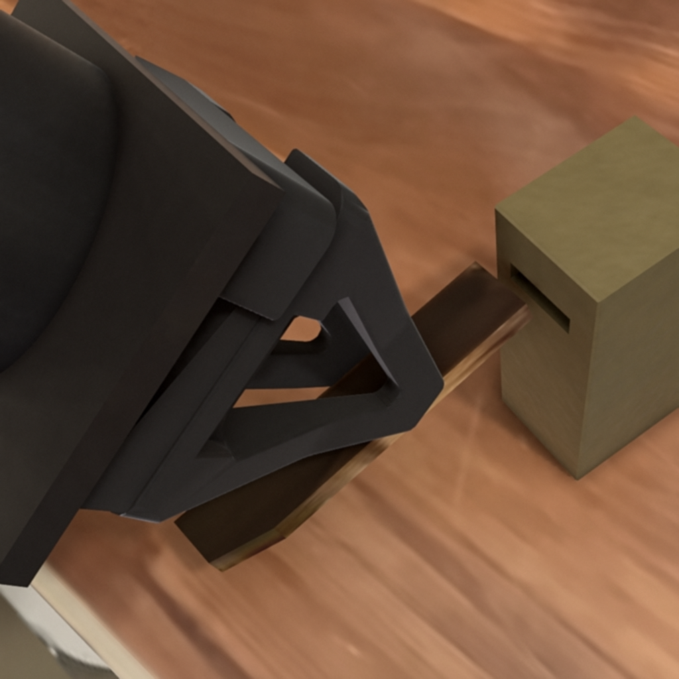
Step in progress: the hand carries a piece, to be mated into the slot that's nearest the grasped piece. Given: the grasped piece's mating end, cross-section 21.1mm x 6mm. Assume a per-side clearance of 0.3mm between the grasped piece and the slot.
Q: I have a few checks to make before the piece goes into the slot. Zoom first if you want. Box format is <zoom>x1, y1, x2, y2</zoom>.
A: <zoom>240, 180, 630, 570</zoom>
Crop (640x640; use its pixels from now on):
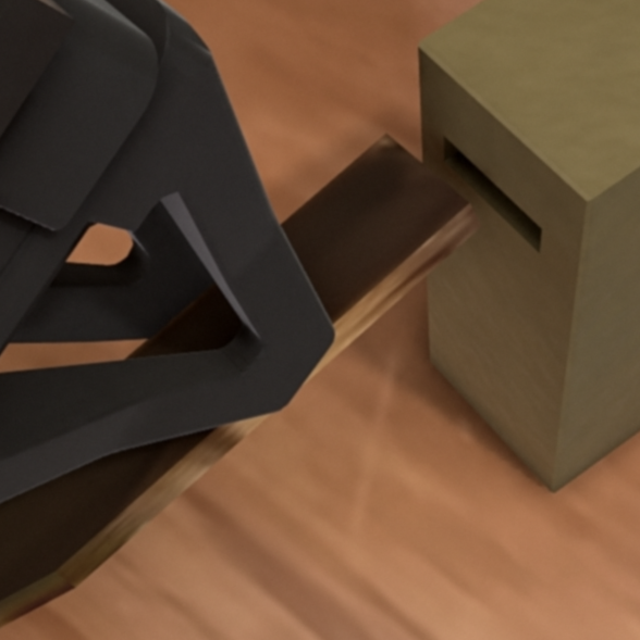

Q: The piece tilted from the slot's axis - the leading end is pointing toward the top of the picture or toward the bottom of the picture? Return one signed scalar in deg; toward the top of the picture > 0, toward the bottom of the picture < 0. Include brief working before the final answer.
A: Leading end at (434, 177)
50 mm back along its center line: (181, 397)
If it were straight, that would be at (157, 361)
The difference has a component of 43.1 px toward the bottom of the picture
At about 6.88 px/mm, that's 43.1 / 6.88 = 6.3 mm
Its back end leans asin(6.3 / 50) = 7° that way, so its leading end points toward the top of the picture
Answer: 7

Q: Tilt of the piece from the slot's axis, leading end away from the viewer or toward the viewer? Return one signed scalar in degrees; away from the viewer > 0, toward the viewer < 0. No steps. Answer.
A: -8

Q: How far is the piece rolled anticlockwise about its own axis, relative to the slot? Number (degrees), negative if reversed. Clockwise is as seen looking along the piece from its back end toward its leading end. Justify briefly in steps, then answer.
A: Across its leading end, its midline runs from (392, 144) to (478, 212)
Matched to the slot, that would run from (388, 136) to (481, 220)
So it's rolled about 12° anticlockwise
Answer: 12

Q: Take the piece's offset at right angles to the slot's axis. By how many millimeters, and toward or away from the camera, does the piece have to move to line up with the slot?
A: 3.1 mm toward the camera.

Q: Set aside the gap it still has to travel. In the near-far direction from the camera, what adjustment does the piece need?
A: Move it nearer the camera.
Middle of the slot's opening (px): (491, 193)
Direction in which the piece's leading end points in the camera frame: [0.76, -0.65, 0.04]
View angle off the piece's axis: 78°
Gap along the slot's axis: 4.6 mm
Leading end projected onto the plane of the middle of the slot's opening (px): (458, 161)
